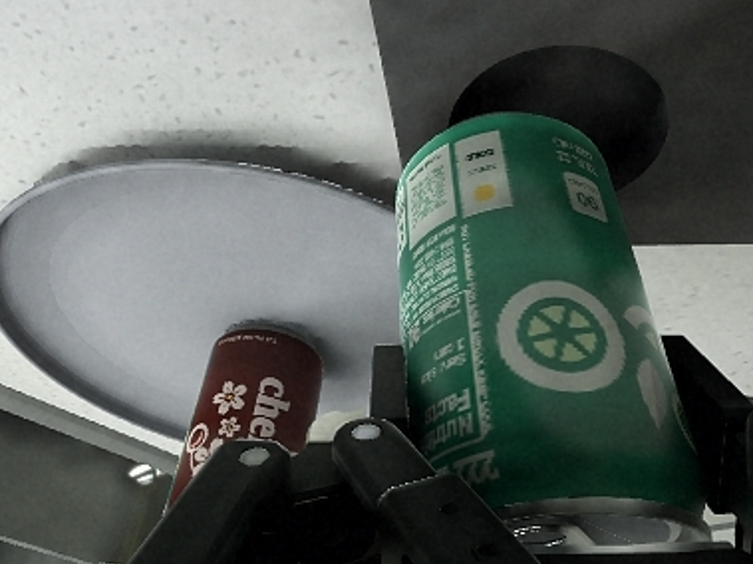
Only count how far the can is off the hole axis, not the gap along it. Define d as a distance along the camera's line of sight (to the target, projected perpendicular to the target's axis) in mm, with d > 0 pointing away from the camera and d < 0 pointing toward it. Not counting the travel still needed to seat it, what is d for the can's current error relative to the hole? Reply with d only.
9.2

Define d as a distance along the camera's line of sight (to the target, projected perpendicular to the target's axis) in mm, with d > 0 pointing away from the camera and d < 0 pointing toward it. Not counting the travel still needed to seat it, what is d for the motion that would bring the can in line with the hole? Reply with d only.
-9.2

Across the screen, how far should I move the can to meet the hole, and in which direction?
15.9 mm to the right

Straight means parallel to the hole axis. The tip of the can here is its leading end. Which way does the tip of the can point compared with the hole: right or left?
Left

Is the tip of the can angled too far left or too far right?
Too far left

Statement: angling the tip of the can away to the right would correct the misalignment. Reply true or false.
true
